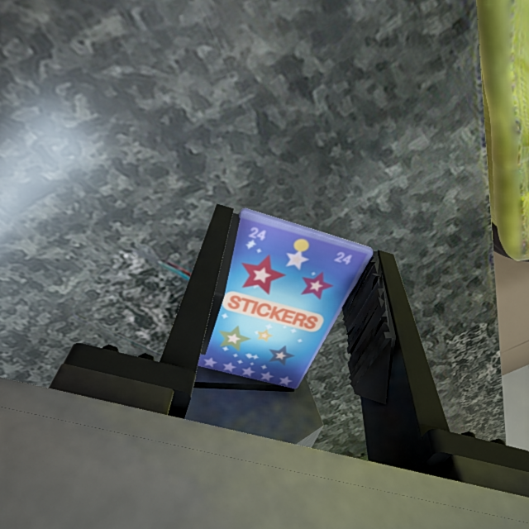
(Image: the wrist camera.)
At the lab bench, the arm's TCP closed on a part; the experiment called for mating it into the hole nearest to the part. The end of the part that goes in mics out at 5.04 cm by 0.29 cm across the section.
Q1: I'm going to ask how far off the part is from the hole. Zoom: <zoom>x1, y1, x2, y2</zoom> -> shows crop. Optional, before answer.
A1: <zoom>70, 150, 350, 430</zoom>
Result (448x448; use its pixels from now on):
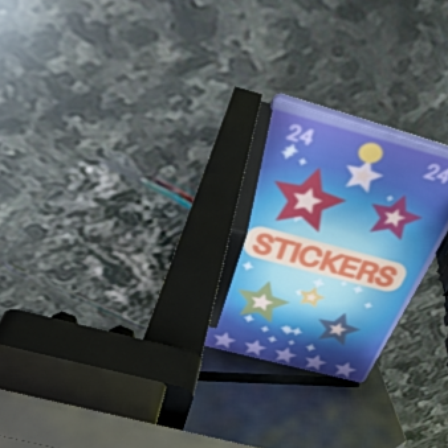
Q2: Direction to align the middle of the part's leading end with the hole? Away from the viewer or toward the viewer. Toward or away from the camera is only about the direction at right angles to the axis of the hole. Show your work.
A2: Leading end at (283, 362), hole at (278, 379)
Gap along the axis ≈ 1.6 mm
Pushed straight in, it lands at (281, 366)
Its miss has a component of 13.4 px away from the viewer
Scale that way ≈ 2.47 px/mm
Offset = 13.4 / 2.47 = 5.4 mm
=> Toward
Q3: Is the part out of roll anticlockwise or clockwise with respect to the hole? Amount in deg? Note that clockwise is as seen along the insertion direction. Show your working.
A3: Across its leading end, its midline runs from (204, 343) to (359, 381)
Matched to the hole, that would run from (203, 360) to (357, 364)
So it's rolled about 15° clockwise
=> Clockwise, 15 degrees
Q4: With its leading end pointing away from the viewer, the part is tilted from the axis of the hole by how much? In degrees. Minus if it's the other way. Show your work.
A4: Leading end at (283, 362)
50 mm back along its center line: (334, 239)
If it were straight, that would be at (335, 228)
The difference has a component of 9.8 px toward the viewer
At about 2.12 px/mm, that's 9.8 / 2.12 = 4.6 mm
Its rear end leans asin(4.6 / 50) = 5° that way, so its leading end points away from the viewer
=> +5
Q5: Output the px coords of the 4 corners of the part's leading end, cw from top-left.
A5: (205, 340), (359, 377), (359, 384), (204, 347)
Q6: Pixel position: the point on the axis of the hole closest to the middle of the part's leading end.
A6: (279, 375)
